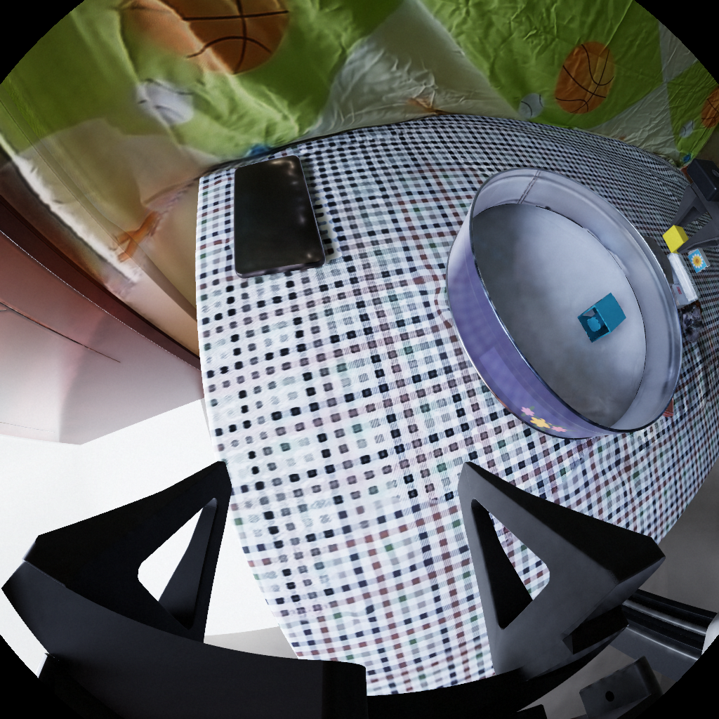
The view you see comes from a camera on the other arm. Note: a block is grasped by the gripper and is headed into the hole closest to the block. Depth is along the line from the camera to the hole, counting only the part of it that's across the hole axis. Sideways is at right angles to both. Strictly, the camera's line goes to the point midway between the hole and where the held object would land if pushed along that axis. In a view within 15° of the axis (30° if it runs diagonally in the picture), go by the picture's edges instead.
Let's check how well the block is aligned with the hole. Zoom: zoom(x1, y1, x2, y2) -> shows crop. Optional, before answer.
zoom(610, 210, 710, 310)
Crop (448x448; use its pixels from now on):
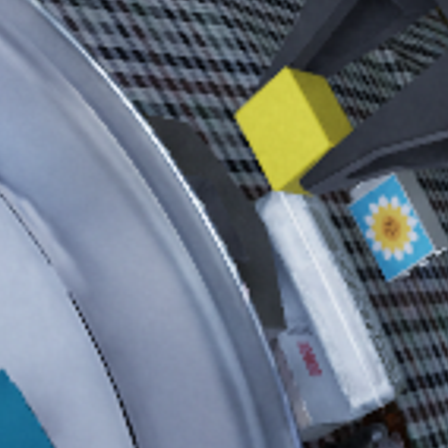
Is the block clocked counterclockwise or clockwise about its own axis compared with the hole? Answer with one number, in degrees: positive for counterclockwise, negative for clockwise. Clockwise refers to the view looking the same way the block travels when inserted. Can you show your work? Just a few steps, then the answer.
Across its bottom, its midline runs from (252, 117) to (292, 195)
Matched to the hole, that would run from (252, 117) to (293, 195)
So it's rolled about 0°
Answer: 0
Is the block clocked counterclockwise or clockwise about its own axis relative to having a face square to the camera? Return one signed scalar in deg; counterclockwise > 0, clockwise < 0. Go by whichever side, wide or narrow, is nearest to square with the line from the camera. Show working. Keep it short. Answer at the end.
Across its bottom, its midline runs from (252, 117) to (292, 195)
Square to the camera, that would run from (246, 118) to (298, 194)
So it's rolled about 20° clockwise
Answer: -20
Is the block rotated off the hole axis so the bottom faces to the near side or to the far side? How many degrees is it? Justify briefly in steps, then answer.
If it were straight, the block would be seen about 69° from end-on
It's seen about 66° from end-on
Its upper end leans 69 - 66 = 3° to the near side, so its bottom points to the far side
Answer: Far side, 3°
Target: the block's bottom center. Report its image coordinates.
(272, 156)
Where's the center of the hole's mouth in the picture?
(210, 217)
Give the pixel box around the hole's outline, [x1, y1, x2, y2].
[167, 171, 250, 262]
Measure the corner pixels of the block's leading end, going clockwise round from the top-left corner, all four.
(231, 114), (272, 121), (311, 198), (273, 193)
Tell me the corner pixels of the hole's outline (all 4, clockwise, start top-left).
(167, 171), (210, 179), (250, 262), (209, 258)
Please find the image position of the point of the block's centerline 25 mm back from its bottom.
(323, 113)
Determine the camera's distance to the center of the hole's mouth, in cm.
51.2 cm
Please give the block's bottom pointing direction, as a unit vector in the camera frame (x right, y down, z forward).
[0.02, 0.27, 0.96]
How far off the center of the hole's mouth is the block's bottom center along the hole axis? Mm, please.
32.7 mm
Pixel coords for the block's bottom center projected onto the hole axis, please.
(277, 165)
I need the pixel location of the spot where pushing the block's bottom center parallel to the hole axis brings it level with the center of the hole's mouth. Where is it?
(206, 208)
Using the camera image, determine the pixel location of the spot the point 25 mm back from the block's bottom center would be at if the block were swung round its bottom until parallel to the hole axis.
(325, 113)
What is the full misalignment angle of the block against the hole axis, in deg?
3°
